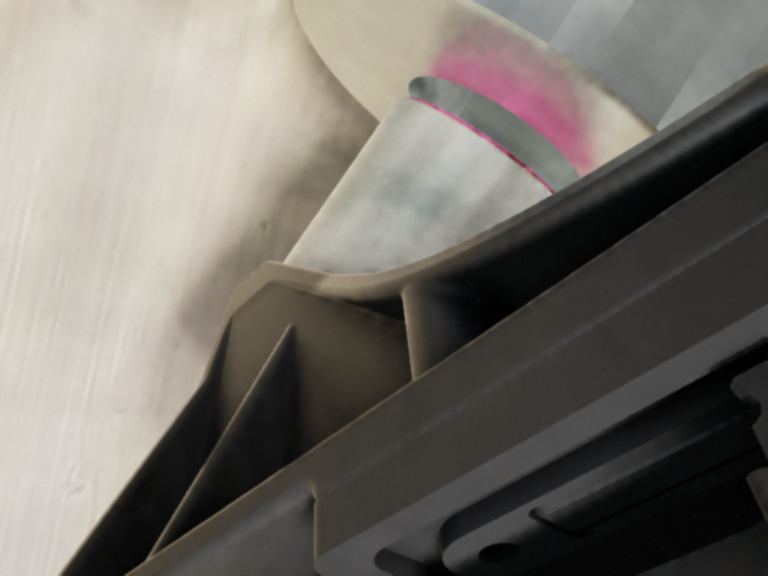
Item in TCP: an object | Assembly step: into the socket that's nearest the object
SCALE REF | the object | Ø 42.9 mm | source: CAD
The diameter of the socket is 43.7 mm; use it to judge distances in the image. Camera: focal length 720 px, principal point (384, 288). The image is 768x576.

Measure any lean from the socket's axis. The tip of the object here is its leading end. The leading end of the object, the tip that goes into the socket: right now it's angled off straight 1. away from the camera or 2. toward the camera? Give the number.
2
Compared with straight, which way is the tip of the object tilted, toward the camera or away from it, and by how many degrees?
Toward the camera, 6°
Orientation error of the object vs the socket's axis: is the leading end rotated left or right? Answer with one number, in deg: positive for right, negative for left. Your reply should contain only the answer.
1
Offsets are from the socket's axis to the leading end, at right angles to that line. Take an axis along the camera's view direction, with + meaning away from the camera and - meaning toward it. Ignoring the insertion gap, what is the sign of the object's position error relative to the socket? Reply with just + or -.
-
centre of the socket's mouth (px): (493, 142)
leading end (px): (484, 156)
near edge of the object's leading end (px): (495, 139)
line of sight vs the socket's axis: 73°
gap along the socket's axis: 4.6 mm
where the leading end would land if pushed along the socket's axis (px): (496, 138)
